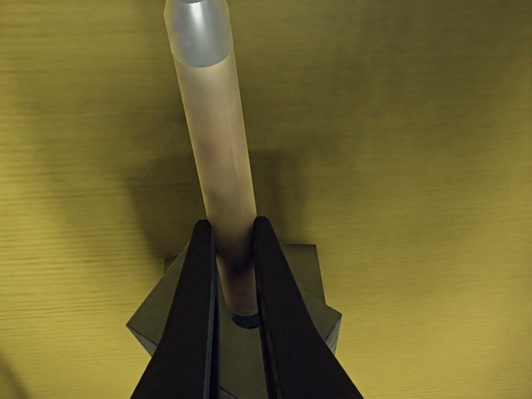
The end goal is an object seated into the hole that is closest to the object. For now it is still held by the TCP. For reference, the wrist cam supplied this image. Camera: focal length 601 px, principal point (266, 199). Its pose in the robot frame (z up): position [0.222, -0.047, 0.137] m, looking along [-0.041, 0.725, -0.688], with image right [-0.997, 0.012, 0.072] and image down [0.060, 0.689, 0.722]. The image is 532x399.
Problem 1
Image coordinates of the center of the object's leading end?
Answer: (246, 298)
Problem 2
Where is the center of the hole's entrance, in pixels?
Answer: (249, 308)
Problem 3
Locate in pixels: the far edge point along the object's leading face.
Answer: (242, 279)
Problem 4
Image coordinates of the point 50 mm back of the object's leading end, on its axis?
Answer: (232, 211)
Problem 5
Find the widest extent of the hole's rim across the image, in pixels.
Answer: 42 px
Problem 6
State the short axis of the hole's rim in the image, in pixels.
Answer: 39 px
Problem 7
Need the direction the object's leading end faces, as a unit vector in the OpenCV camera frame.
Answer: [0.03, 0.51, 0.86]
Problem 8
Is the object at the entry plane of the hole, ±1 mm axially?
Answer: No
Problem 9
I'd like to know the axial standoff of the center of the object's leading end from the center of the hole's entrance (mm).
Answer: 16.0 mm
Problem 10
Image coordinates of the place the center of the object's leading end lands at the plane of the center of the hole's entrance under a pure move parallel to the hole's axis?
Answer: (250, 316)
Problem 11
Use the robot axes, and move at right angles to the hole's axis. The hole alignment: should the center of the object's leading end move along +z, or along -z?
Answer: -z
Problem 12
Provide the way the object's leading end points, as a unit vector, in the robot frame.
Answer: [-0.04, 0.97, -0.22]
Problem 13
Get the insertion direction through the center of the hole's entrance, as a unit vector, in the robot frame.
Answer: [-0.06, 0.97, -0.24]
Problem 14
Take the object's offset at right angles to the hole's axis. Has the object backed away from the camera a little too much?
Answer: No
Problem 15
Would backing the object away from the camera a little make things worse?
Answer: No
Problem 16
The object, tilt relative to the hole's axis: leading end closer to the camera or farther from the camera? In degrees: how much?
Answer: Closer, 1°
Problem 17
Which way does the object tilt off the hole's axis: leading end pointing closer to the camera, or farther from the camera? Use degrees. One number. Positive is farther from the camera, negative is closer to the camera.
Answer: -1
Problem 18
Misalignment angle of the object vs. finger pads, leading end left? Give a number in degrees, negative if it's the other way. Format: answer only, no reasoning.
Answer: -3
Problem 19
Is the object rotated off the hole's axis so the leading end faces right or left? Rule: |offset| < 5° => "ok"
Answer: ok
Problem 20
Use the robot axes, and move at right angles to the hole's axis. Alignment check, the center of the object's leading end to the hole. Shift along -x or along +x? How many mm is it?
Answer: +x, 0.1 mm
